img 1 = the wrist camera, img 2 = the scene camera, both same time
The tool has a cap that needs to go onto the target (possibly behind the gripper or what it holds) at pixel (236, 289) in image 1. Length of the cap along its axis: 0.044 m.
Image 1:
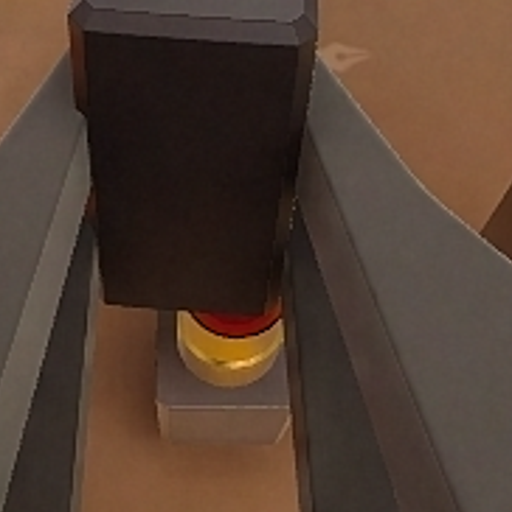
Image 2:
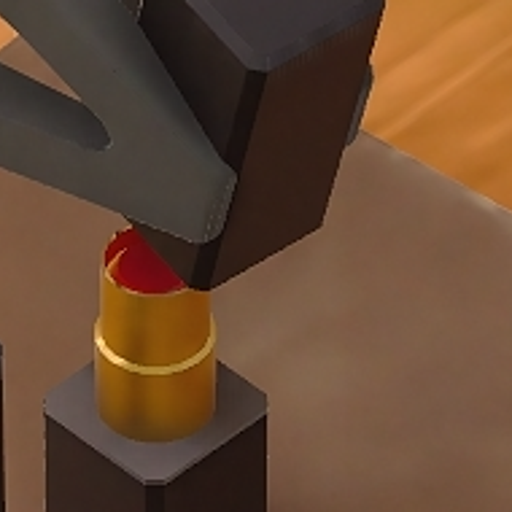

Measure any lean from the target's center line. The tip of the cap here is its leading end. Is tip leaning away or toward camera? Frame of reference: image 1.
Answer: toward
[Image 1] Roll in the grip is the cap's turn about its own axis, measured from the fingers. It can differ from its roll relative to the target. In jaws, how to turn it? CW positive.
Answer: -4.9°
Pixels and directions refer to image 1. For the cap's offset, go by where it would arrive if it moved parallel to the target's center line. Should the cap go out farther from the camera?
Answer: No
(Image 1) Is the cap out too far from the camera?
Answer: Yes
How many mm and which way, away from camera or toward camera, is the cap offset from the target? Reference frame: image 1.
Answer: 3.2 mm away from the camera.
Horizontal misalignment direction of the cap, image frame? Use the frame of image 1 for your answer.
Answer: left
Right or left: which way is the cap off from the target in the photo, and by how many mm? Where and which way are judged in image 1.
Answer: Left, 5.8 mm
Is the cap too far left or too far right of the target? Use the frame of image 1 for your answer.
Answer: left
